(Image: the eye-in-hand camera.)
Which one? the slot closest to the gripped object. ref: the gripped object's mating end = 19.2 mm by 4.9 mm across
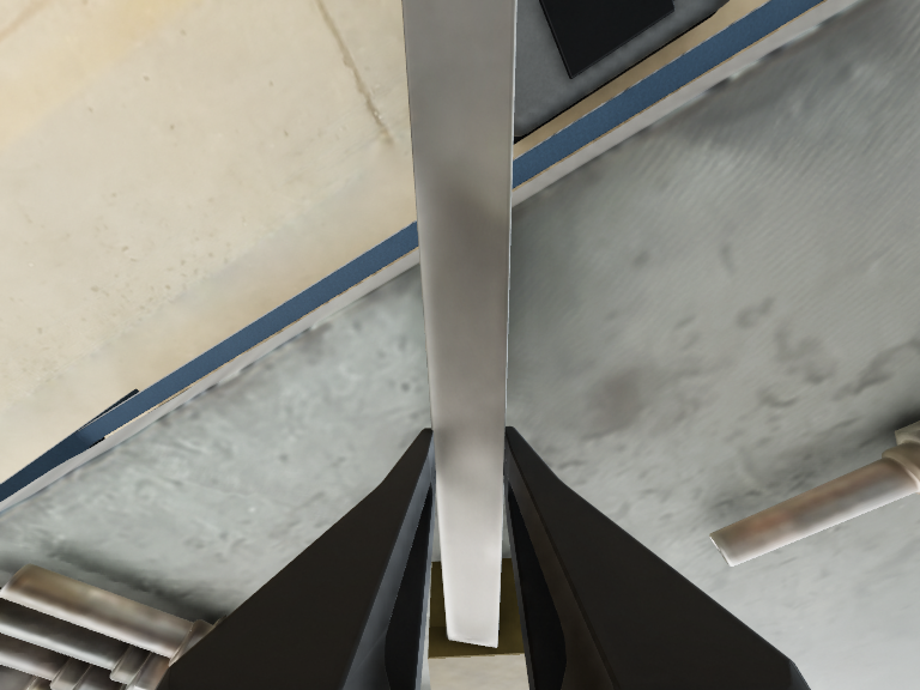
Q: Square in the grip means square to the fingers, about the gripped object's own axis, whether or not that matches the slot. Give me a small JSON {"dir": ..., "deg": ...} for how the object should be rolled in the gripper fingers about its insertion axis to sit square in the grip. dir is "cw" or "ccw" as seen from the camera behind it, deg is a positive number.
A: {"dir": "ccw", "deg": 9}

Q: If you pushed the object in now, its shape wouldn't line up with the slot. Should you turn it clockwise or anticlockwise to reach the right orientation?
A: Turn it anticlockwise.

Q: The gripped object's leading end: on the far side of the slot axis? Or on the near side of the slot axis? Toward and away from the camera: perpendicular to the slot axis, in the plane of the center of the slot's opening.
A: Near side
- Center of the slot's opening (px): (472, 627)
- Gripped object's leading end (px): (473, 637)
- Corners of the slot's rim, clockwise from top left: (446, 620), (498, 617), (500, 635), (446, 638)
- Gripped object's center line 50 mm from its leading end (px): (470, 546)
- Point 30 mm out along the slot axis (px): (471, 577)
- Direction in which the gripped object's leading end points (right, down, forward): [0.03, 0.91, 0.41]
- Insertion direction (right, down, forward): [0.02, 0.91, 0.42]
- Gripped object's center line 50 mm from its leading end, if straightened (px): (471, 547)
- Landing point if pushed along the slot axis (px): (473, 637)
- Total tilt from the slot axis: 0°
